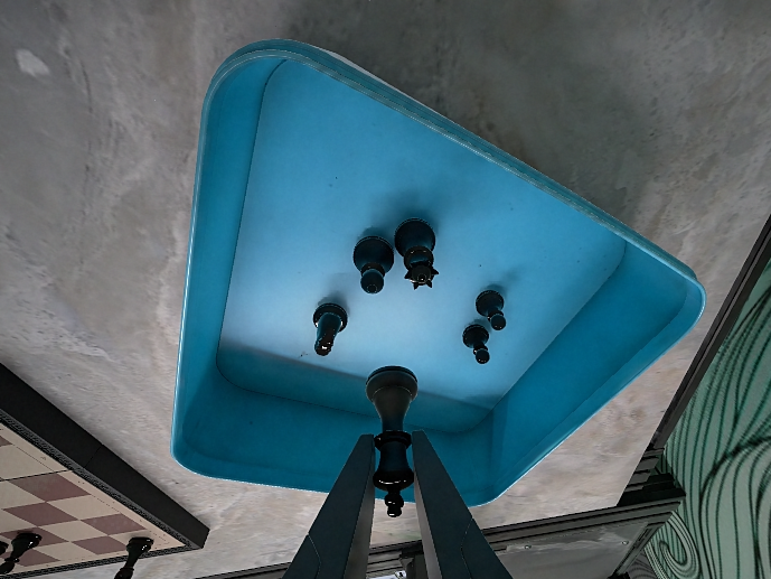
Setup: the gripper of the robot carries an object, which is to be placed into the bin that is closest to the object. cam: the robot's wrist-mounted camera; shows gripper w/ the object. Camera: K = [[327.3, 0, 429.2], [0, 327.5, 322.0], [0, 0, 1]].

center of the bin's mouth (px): (421, 394)
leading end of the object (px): (391, 381)
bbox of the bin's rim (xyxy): [169, 2, 729, 511]
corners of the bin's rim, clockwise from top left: (216, 2), (729, 297), (482, 511), (169, 473)
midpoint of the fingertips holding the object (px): (390, 441)
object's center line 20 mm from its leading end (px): (392, 427)
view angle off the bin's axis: 50 deg
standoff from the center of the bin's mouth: 3.5 mm
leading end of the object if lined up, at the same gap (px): (422, 401)
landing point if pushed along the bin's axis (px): (391, 375)
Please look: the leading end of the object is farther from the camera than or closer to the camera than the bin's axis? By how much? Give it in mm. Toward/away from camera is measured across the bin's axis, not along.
13.3 mm closer
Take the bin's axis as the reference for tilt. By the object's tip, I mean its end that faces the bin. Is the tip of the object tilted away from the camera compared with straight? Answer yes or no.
no
